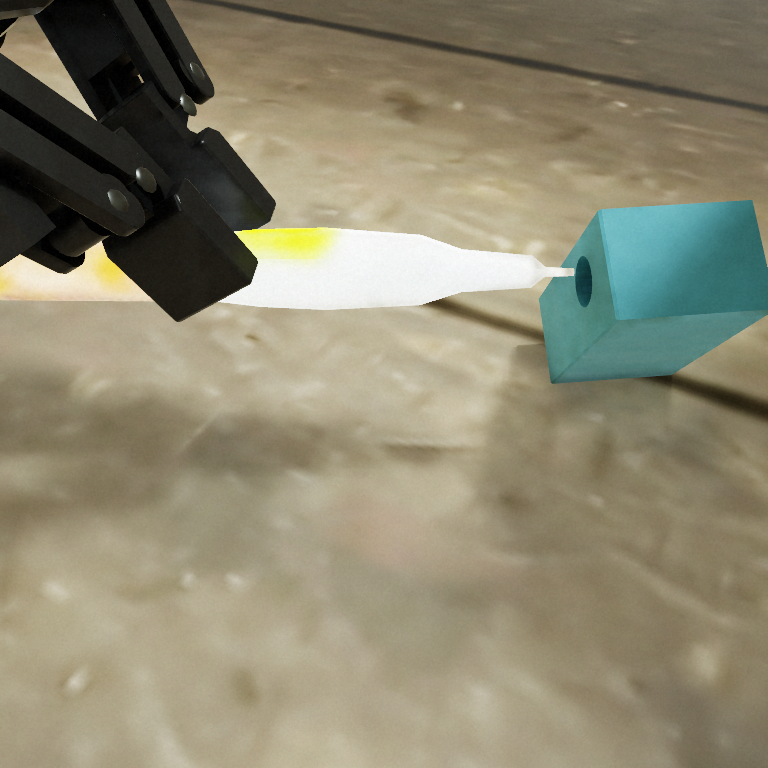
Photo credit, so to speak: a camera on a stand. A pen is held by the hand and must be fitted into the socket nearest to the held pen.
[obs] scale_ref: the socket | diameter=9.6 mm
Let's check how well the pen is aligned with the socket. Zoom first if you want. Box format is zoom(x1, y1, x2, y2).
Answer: zoom(390, 160, 630, 400)
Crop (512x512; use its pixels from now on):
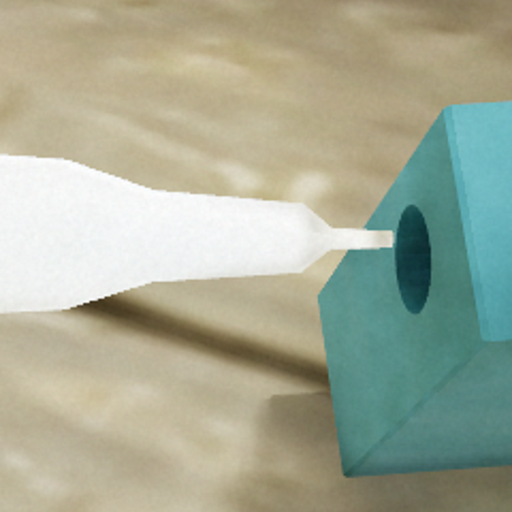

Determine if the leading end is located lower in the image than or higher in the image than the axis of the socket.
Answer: higher

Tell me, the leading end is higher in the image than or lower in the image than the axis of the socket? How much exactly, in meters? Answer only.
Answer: 0.0019 m higher

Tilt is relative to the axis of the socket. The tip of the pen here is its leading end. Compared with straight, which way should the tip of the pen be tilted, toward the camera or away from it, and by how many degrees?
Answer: Away from the camera, 8°

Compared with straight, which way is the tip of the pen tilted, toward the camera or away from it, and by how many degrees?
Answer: Toward the camera, 8°
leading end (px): [391, 239]
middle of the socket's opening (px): [412, 259]
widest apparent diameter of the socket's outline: 110 px
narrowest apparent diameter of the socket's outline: 36 px
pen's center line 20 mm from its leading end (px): [162, 236]
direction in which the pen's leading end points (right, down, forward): [1.00, 0.02, -0.07]
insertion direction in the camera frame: [1.00, -0.07, 0.06]
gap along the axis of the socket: 0.0023 m
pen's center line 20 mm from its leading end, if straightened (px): [165, 254]
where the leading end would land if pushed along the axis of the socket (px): [417, 237]
